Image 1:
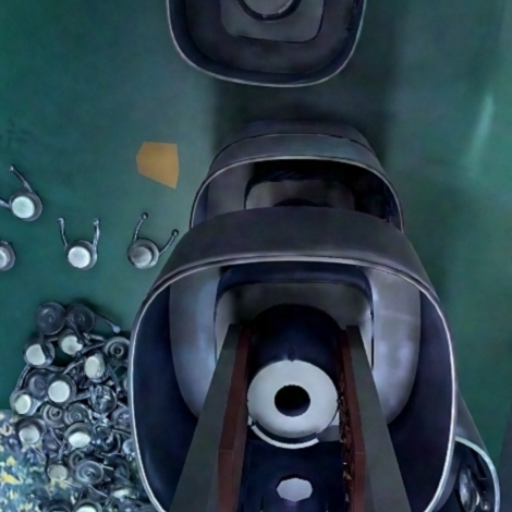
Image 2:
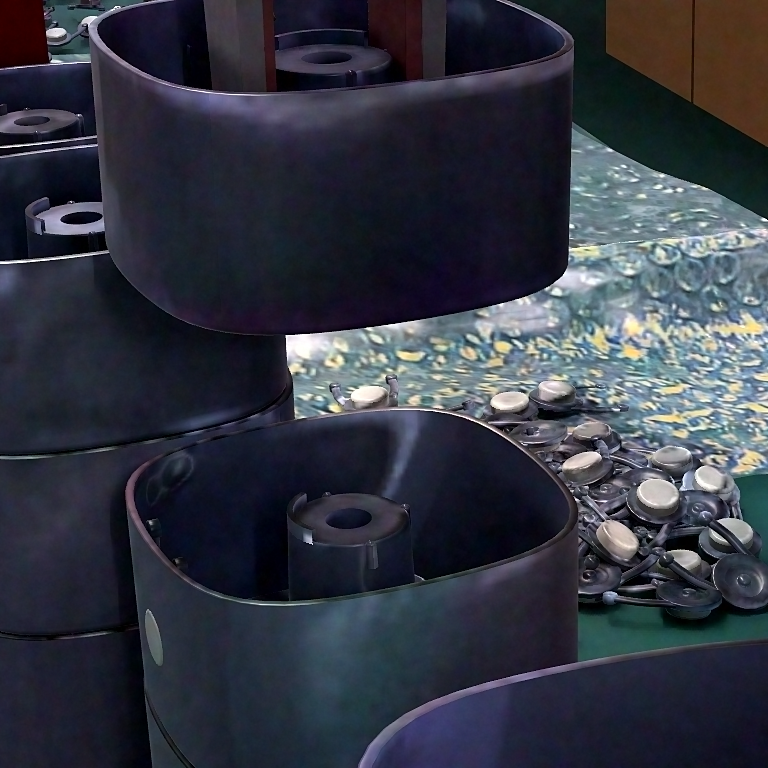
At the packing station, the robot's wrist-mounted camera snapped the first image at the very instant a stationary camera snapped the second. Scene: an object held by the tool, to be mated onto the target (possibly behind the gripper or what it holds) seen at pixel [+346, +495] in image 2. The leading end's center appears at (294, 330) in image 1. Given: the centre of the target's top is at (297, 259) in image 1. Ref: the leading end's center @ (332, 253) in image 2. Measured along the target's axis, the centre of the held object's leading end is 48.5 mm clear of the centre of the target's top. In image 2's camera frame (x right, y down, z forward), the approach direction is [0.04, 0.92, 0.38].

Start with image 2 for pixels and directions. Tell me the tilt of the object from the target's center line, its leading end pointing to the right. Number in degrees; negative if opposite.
-1.3

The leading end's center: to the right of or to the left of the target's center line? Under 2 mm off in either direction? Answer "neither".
neither

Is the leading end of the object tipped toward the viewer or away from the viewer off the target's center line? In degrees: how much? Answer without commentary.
Away, 0.2°

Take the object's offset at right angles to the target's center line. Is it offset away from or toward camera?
Away

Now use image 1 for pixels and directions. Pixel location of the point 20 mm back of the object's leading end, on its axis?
(293, 364)

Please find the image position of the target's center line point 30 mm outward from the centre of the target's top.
(297, 292)

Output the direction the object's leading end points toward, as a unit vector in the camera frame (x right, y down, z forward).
[0.03, -0.25, 0.97]

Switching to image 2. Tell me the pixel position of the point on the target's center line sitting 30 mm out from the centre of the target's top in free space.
(339, 353)

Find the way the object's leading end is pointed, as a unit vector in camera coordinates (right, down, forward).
[0.02, 0.92, 0.38]

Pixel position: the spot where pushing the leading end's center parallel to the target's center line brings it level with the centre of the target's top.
(344, 485)

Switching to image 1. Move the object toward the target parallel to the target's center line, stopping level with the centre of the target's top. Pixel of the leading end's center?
(293, 269)
